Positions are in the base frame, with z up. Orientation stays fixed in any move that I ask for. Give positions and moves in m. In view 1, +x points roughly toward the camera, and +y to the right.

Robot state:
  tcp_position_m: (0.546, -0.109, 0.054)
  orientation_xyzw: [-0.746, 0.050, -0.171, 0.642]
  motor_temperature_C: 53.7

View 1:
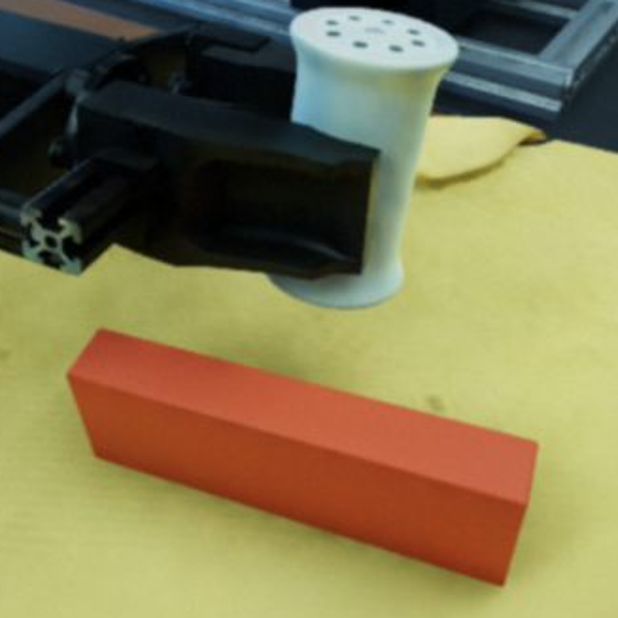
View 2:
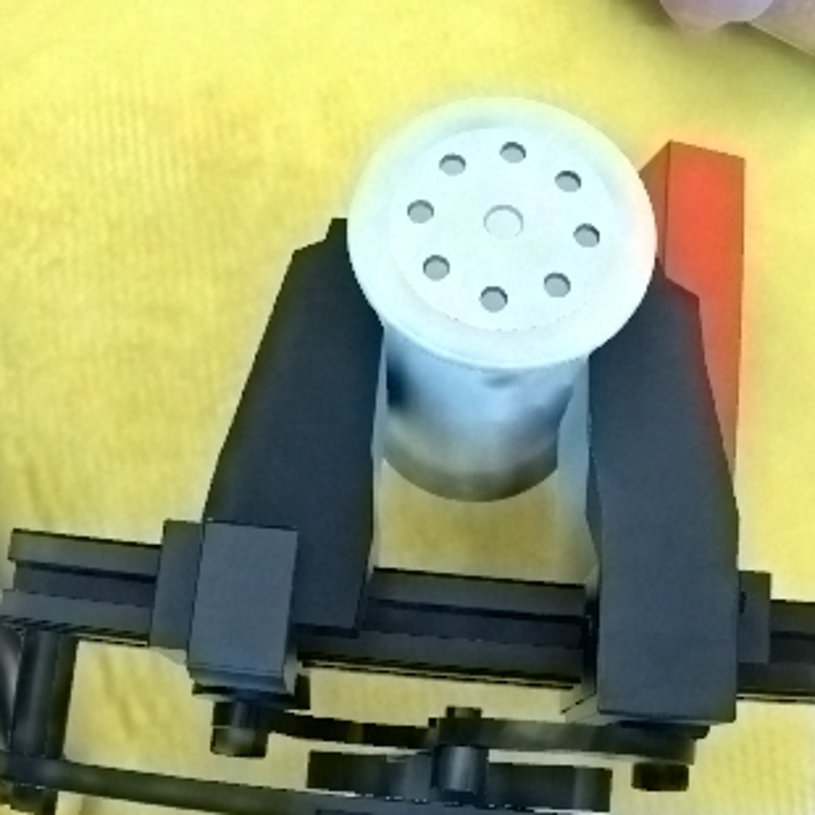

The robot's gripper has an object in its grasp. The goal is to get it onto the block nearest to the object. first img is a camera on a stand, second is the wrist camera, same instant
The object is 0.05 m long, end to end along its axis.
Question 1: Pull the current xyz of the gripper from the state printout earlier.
(0.546, -0.109, 0.054)
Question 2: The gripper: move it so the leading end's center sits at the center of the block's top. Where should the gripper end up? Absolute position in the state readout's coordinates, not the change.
(0.579, -0.117, 0.051)
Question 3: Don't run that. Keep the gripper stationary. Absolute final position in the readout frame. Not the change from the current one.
(0.546, -0.109, 0.054)
